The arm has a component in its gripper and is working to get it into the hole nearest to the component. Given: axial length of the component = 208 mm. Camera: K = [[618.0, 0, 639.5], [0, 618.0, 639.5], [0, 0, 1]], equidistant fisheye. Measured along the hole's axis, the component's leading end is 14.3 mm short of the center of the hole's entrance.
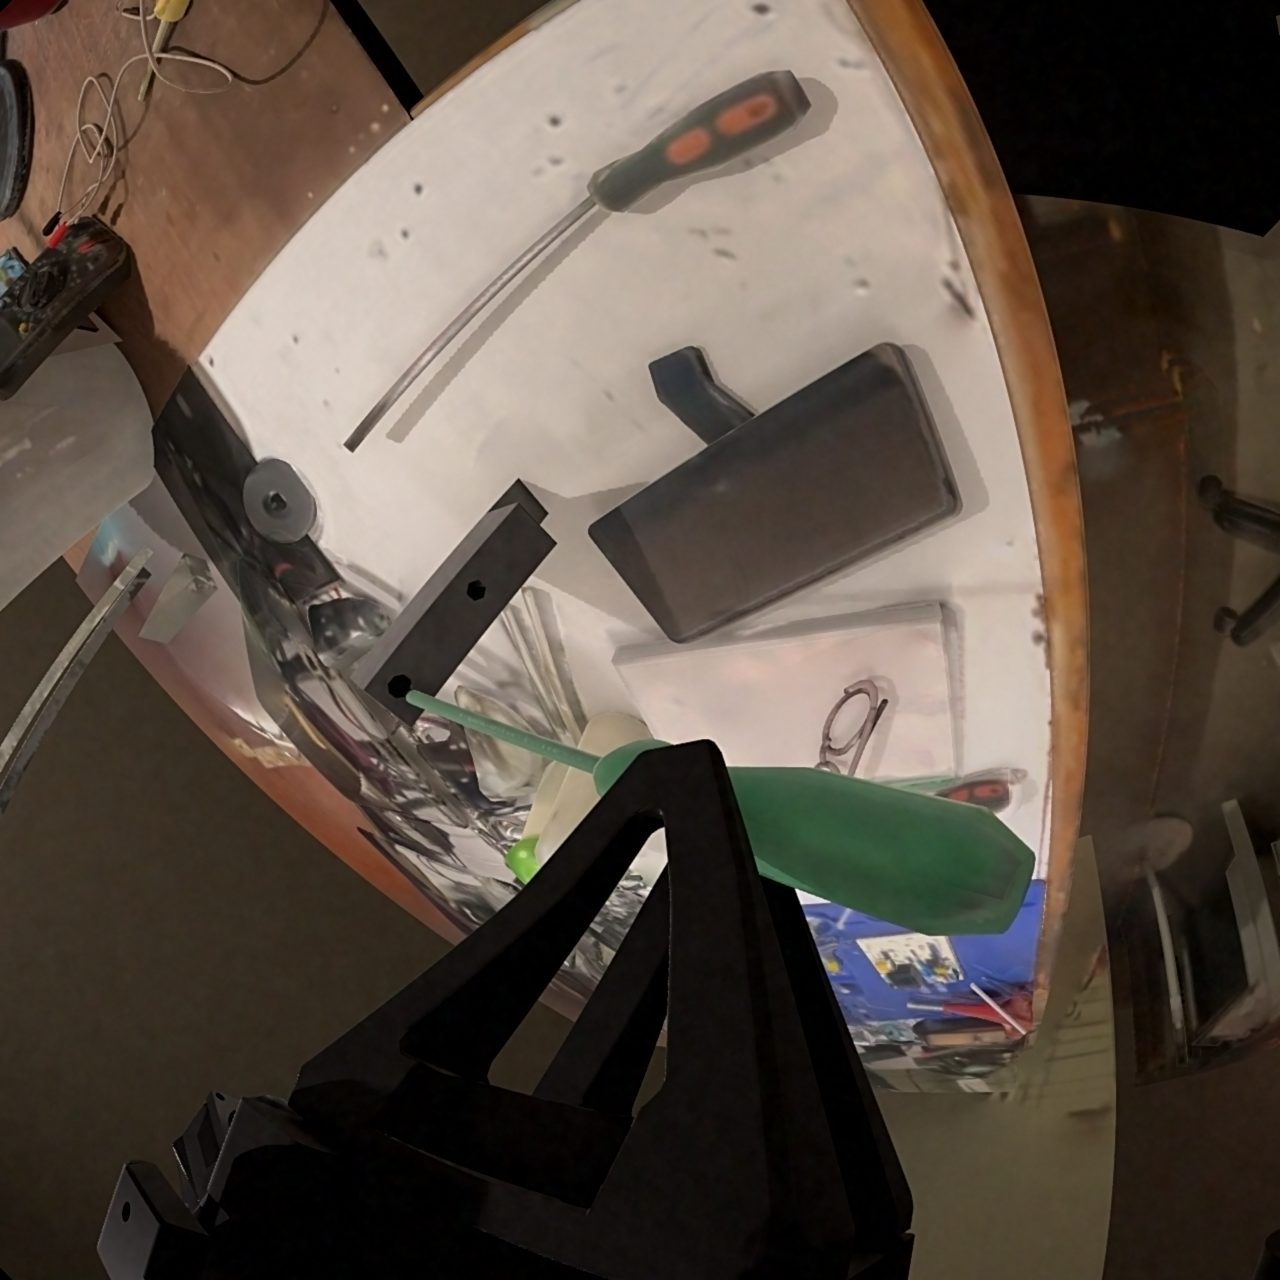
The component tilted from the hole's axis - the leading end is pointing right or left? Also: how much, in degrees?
left, 6°

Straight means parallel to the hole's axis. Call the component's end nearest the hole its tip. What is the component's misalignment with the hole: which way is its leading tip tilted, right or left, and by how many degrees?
Left, 6 degrees

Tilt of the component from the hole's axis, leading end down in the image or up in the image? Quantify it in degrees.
0°

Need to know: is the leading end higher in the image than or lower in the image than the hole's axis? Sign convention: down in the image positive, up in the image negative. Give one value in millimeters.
2.0

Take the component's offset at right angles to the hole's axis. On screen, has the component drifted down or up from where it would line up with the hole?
Down

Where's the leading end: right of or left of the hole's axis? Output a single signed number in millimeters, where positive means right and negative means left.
1.5
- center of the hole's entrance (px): (399,686)
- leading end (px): (412,696)
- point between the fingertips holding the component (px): (705,783)
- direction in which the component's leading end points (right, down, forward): [-0.65, -0.06, 0.75]
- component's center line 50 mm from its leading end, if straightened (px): (449,720)
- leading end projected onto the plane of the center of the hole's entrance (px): (403,690)
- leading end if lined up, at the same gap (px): (407,691)
